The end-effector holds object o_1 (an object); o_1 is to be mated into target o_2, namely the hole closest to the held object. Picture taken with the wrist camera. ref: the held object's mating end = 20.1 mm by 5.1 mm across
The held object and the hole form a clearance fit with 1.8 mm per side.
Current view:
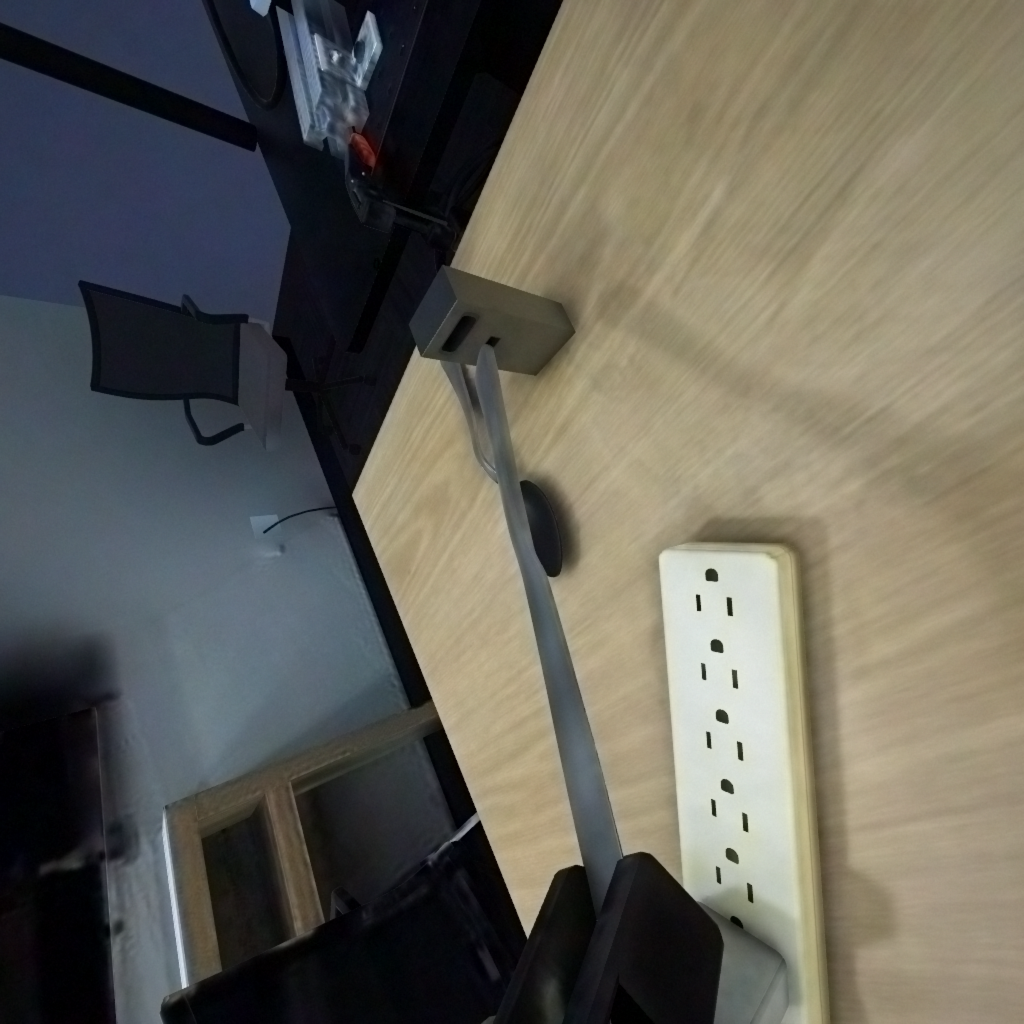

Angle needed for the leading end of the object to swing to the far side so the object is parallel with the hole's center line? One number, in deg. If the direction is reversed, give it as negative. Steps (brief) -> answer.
If it were straight, the object would be seen about 54° from end-on
It's seen about 33° from end-on
Its back end leans 54 - 33 = 21° to the near side, so its leading end points to the far side
Final answer: -21
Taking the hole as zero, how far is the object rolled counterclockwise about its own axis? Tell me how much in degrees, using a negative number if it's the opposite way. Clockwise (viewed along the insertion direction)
16
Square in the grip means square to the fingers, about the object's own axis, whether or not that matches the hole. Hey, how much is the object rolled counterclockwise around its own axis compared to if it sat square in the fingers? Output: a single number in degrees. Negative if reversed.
13
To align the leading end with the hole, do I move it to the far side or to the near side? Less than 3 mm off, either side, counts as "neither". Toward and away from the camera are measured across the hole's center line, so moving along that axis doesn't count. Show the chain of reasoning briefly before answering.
Leading end at [481, 355], hole at [458, 334]
Gap along the axis ≈ 17.0 mm
Pushed straight in, it lands at [469, 327]
Its miss has a component of 2.1 px to the near side
Scale that way ≈ 1.39 px/mm
Offset = 2.1 / 1.39 = 1.5 mm
Final answer: neither
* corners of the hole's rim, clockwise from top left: [463, 314], [478, 318], [454, 352], [439, 350]
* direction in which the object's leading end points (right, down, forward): [-0.16, -0.77, 0.62]
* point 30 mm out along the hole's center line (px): [479, 384]
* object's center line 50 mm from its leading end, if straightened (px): [519, 444]
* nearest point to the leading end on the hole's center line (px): [470, 362]
